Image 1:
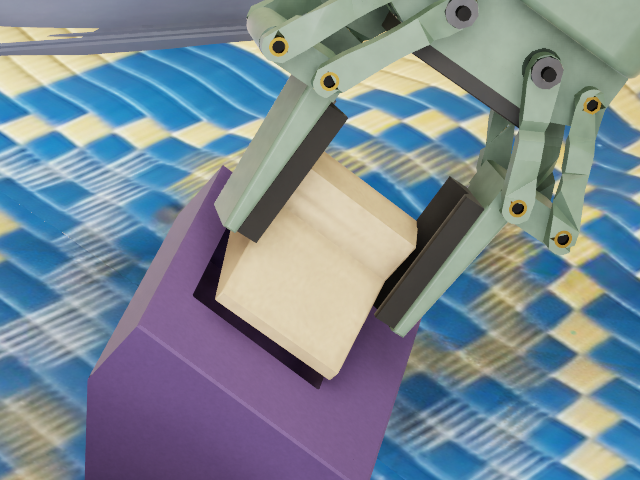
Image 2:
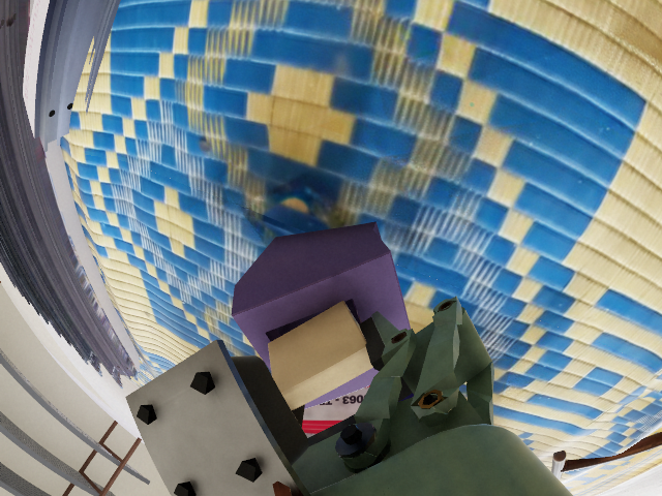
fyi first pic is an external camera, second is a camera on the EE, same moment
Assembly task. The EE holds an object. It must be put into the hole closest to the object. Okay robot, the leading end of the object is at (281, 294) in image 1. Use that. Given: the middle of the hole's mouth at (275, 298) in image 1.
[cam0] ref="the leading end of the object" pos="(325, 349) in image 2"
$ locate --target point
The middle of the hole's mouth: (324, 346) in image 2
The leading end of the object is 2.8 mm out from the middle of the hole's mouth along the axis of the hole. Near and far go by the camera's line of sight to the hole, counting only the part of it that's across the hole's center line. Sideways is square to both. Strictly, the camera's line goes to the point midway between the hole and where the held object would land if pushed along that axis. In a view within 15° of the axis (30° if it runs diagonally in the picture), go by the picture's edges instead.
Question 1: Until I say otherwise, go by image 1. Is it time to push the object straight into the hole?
No. Tilt the object's rear end 3° left and 3° to the near side, pivoting on its leading end. Twist it 8° clockwise, as seen from its rear end. Then guide it straight in.

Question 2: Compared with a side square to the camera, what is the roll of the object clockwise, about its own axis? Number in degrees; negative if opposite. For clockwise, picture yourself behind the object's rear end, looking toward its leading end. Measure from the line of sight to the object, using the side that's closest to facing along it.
-23

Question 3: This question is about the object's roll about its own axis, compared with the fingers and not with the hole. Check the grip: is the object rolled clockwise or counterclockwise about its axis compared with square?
Clockwise
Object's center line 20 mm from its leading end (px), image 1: (320, 259)
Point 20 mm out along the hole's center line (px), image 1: (311, 262)
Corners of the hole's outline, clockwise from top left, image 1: (235, 210), (352, 300), (318, 390), (192, 295)
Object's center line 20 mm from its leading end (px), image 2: (334, 373)
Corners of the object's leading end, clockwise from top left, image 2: (267, 343), (343, 300), (377, 353), (310, 390)
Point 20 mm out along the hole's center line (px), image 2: (330, 371)
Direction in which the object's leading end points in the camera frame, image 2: [-0.24, -0.36, 0.90]
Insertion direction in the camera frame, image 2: [-0.20, -0.42, 0.89]
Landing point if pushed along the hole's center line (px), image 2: (324, 346)
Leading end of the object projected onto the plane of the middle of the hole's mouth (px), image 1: (276, 298)
